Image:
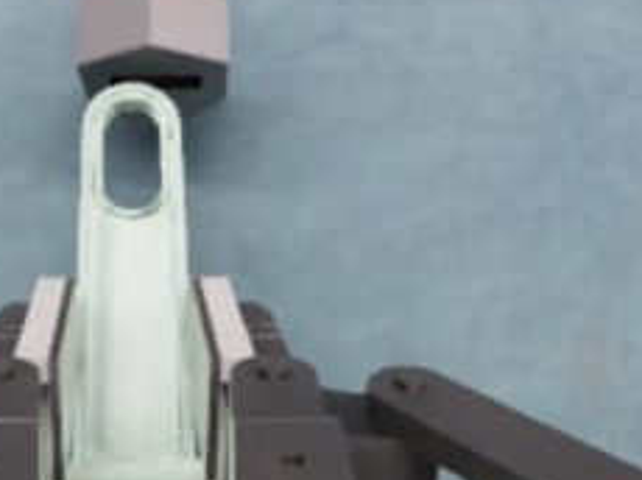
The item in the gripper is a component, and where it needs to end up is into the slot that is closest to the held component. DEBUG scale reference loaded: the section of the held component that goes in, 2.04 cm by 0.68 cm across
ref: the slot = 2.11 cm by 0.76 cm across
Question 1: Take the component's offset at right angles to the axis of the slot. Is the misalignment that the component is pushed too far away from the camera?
No

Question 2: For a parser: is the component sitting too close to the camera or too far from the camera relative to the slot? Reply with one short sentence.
It is too close to the camera.

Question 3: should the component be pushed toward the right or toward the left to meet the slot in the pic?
toward the right

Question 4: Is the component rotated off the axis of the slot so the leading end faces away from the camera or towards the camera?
away

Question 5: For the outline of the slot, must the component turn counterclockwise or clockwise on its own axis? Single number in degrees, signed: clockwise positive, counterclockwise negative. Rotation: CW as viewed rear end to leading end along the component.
-4

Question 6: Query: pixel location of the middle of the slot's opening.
(154, 82)

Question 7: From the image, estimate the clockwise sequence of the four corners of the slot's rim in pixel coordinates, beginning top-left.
(105, 76), (201, 74), (201, 88), (109, 90)

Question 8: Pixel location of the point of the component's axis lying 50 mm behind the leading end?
(132, 315)

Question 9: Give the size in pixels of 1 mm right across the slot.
4.5

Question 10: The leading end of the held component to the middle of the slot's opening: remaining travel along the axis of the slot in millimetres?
3.9 mm

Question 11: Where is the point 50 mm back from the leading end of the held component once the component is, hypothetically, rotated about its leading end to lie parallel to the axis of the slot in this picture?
(128, 320)

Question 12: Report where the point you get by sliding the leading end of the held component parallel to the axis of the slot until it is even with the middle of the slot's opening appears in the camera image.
(131, 71)

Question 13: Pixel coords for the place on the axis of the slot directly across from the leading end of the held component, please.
(154, 98)
